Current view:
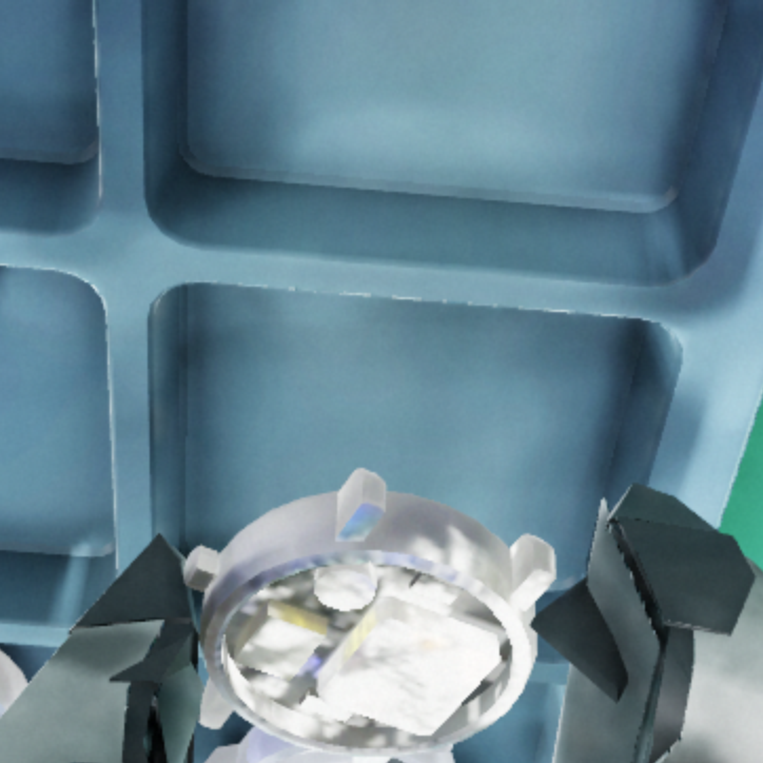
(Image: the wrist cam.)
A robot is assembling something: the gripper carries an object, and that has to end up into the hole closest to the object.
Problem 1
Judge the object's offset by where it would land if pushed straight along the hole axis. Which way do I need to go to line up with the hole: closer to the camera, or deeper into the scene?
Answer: Deeper into the scene.
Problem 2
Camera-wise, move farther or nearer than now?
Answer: Farther
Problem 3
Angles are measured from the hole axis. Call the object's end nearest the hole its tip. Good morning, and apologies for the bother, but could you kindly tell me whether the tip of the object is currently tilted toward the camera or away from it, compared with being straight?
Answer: Toward
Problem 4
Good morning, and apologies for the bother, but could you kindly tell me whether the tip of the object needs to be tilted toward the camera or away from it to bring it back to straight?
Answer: Away
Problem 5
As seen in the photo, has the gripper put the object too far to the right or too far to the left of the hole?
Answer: It has put it too far to the left.
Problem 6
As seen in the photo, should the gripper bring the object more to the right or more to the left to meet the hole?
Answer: It should bring it more to the right.
